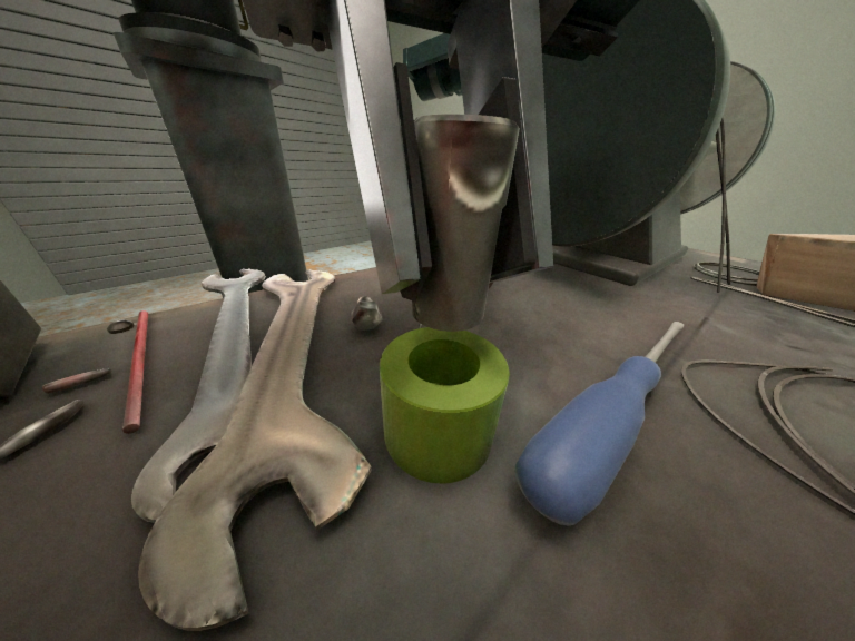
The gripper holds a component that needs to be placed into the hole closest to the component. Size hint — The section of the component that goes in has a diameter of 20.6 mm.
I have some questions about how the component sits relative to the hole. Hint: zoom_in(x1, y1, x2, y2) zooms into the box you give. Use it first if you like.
zoom_in(240, 40, 610, 410)
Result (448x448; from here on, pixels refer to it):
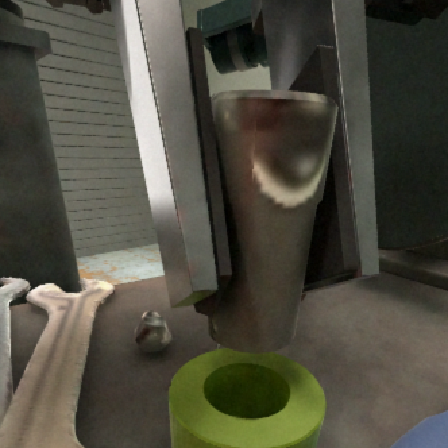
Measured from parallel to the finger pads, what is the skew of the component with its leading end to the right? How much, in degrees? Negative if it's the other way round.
1
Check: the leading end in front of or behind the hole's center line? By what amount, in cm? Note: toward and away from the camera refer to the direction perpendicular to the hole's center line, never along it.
0.38 cm behind
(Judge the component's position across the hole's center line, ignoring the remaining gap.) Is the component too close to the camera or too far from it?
Too far
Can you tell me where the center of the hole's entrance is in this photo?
x=246, y=387
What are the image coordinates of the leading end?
x=250, y=329
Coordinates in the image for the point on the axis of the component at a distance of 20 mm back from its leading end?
x=258, y=243
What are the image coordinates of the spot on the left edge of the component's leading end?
x=207, y=325
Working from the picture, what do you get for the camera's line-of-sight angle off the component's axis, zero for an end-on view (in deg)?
61
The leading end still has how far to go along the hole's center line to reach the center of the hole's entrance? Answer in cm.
1.45 cm
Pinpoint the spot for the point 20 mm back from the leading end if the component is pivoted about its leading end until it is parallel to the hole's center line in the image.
x=258, y=243
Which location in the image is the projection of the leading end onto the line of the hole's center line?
x=251, y=337
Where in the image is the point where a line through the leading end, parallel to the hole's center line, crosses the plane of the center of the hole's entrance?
x=246, y=378
